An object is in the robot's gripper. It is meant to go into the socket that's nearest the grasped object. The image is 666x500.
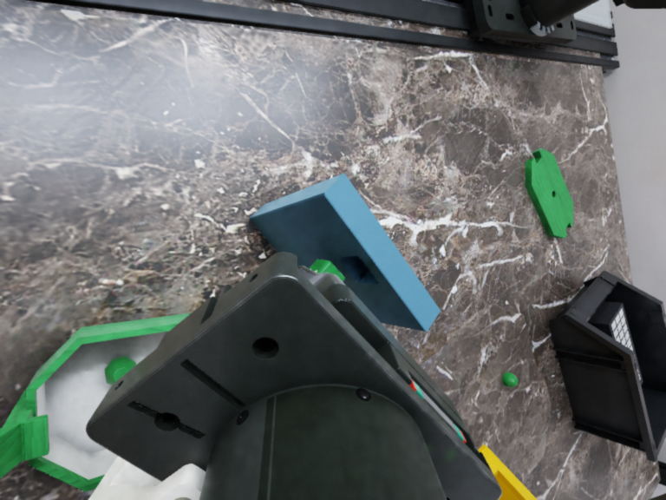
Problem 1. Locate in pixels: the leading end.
(331, 267)

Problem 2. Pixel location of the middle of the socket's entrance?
(357, 270)

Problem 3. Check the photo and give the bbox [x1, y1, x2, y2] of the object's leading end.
[317, 257, 346, 278]

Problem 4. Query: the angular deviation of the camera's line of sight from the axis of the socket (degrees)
64.3

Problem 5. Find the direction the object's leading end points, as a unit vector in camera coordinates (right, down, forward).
[0.63, -0.71, 0.30]

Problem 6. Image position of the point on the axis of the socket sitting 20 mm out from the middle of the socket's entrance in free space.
(334, 298)

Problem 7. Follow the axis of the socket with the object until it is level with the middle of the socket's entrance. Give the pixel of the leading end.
(340, 258)

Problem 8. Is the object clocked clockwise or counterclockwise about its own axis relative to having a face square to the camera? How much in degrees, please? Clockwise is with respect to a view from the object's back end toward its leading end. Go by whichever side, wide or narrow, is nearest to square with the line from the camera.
25.2° clockwise

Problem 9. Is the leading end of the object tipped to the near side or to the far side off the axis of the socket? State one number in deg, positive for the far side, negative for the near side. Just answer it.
-8.2

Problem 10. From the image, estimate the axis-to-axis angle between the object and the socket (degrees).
8.2
